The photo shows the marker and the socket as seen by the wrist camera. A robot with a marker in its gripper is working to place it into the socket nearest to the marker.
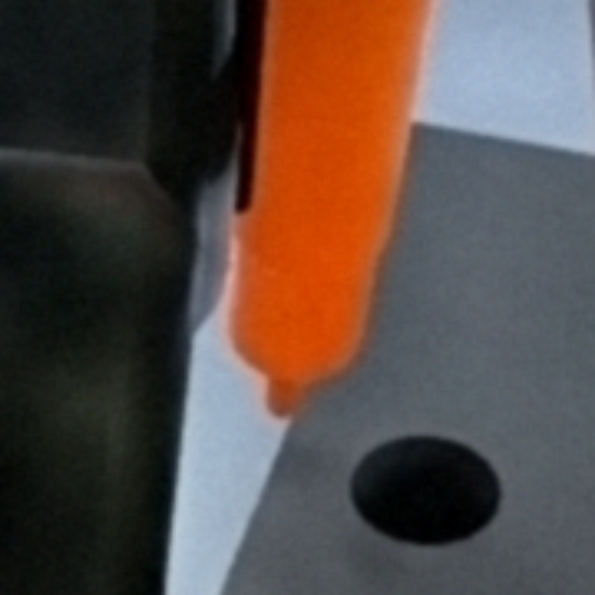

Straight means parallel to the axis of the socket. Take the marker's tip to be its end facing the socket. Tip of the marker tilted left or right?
Left
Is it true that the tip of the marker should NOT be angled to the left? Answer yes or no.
yes
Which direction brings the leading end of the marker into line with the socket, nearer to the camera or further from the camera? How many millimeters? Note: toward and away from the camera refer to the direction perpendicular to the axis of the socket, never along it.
Nearer, 4.1 mm
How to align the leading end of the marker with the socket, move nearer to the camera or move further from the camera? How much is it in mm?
Nearer, 4.1 mm
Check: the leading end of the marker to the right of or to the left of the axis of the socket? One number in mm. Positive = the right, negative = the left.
-9.1
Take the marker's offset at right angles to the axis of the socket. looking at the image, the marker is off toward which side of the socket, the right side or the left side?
the left side
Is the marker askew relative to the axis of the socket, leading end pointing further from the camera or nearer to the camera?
Further
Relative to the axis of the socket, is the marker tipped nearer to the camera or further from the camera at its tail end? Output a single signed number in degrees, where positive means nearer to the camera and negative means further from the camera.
13
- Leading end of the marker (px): (281, 410)
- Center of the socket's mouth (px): (425, 489)
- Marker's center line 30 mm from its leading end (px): (326, 103)
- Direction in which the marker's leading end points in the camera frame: [-0.08, 0.59, 0.80]
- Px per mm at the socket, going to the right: 16.3
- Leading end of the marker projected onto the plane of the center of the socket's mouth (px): (281, 435)
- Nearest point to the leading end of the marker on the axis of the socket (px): (427, 464)
